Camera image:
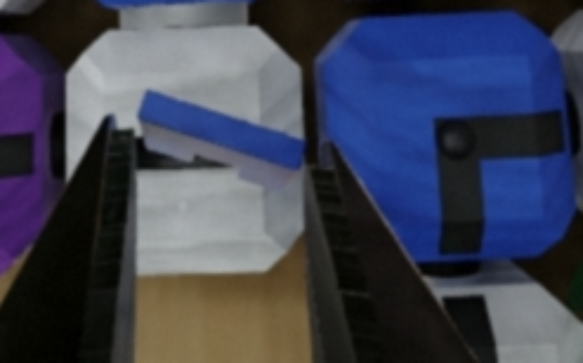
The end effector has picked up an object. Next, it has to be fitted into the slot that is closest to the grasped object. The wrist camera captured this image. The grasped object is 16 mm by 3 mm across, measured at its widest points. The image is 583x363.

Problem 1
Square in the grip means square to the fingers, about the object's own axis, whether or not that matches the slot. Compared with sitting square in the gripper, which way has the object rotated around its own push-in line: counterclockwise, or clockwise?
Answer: It has rotated clockwise, by 18 degrees.
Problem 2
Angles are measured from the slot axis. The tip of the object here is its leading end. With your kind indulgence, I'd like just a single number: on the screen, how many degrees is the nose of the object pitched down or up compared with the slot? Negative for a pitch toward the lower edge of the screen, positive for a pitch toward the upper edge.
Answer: -13°
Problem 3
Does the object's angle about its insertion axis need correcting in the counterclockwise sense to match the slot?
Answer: Yes.
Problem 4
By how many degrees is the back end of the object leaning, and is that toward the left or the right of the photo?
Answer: 2°, toward the right.
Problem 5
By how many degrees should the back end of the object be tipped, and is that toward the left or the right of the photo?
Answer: 2°, toward the left.
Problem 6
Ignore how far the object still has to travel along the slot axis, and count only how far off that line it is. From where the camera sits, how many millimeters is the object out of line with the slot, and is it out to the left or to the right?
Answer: 4.2 mm, to the right
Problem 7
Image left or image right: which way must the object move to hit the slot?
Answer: Image left
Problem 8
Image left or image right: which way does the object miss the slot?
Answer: Image right
